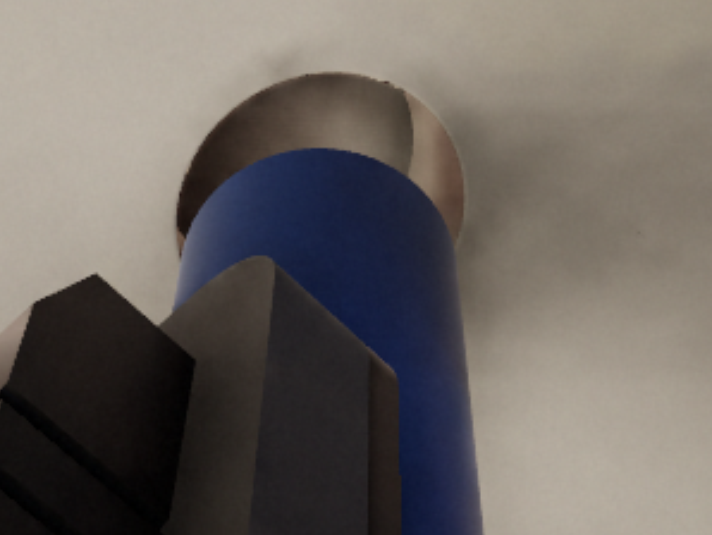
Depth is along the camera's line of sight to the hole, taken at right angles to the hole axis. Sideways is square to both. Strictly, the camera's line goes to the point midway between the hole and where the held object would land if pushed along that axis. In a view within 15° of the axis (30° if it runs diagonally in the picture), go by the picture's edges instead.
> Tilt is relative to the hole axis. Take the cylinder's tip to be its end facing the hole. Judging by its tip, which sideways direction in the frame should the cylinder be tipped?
Left

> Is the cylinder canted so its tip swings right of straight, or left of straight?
Right

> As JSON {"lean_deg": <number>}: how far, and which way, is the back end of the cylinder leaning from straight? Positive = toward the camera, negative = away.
{"lean_deg": -5}

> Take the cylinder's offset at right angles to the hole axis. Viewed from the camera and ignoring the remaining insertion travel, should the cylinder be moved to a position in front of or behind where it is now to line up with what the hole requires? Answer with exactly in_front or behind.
in_front

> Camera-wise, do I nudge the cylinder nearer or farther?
nearer

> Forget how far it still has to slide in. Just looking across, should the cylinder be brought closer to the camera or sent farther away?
closer

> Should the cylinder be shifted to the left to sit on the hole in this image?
No

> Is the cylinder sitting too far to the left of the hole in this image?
Yes

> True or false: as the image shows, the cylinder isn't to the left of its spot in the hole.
False
